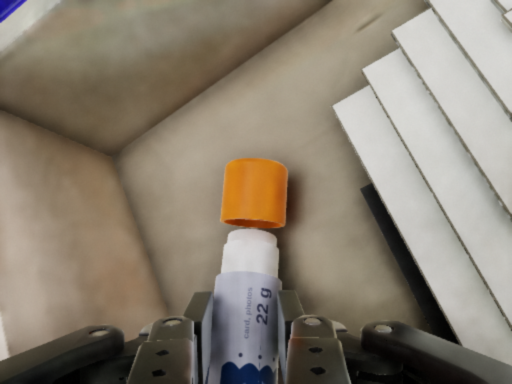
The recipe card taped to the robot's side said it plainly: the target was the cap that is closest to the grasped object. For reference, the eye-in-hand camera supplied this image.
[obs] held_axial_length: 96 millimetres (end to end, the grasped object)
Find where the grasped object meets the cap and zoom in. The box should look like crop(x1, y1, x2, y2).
crop(140, 174, 350, 384)
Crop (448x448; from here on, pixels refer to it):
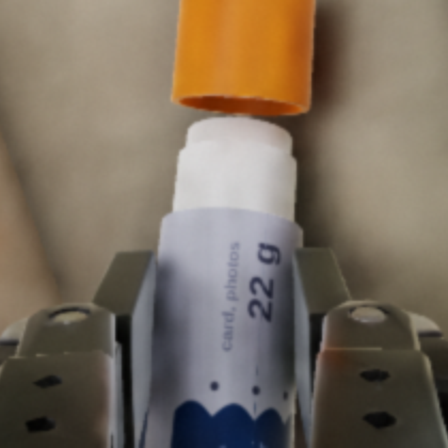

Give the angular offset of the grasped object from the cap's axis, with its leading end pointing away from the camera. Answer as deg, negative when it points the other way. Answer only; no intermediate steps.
15

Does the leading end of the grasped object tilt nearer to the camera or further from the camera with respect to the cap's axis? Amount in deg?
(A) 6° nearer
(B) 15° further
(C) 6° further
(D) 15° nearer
B

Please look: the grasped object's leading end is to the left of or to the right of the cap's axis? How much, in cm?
Right, 0.02 cm

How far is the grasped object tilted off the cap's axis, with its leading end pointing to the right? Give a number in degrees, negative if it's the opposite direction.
1

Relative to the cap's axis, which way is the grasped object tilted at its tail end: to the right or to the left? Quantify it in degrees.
Left, 1°

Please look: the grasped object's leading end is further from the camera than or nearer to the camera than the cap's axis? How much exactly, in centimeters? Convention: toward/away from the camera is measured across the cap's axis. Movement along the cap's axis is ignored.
Can't tell exactly from this view: somewhere between 0.30 cm nearer and 1.00 cm further. A closer look or another angle would help.

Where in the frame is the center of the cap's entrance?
[240, 105]

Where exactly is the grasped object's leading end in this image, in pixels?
[239, 136]

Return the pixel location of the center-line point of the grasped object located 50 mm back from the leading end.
[217, 408]

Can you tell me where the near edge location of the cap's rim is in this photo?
[241, 97]

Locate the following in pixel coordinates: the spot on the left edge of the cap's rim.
[178, 101]

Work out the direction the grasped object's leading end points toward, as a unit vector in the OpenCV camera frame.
[0.07, -0.89, 0.45]

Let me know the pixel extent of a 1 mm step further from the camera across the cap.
0.7

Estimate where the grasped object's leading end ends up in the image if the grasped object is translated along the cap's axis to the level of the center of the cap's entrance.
[241, 109]

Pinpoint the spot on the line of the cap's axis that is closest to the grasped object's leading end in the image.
[238, 134]
